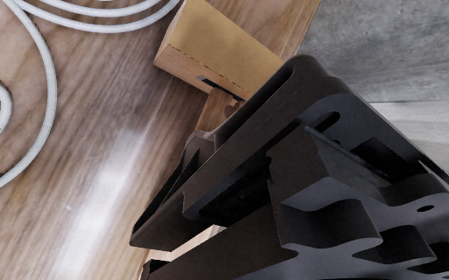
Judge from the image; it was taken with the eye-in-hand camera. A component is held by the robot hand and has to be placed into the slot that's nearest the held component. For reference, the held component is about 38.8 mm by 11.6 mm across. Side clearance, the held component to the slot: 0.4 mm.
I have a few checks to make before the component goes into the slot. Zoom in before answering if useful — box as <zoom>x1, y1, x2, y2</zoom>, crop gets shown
<zoom>170, 40, 290, 160</zoom>
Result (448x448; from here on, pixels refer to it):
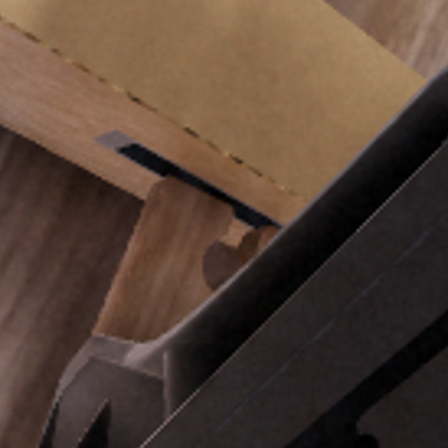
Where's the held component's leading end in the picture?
(241, 218)
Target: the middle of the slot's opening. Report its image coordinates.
(205, 192)
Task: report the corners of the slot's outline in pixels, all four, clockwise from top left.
(113, 149), (136, 142), (293, 232), (263, 233)
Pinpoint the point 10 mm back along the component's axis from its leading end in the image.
(224, 261)
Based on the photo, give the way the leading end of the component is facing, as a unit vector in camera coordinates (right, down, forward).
[0.36, -0.93, 0.07]
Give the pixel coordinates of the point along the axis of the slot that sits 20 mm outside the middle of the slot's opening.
(169, 279)
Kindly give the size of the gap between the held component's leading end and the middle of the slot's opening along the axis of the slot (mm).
2.1
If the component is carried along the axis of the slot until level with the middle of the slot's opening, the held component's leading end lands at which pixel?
(245, 209)
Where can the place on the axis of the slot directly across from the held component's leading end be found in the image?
(201, 201)
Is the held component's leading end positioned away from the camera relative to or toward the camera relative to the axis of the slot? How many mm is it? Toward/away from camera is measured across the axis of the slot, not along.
Unclear from this view: probably between 8.0 mm toward and 4.0 mm away. I'd look again from closer, or from another side.
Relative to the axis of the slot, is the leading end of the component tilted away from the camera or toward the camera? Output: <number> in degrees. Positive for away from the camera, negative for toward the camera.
2
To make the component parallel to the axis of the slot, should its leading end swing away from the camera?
No
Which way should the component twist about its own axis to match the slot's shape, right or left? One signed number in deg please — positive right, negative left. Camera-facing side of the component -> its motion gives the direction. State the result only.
8
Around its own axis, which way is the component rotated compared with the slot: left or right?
Left
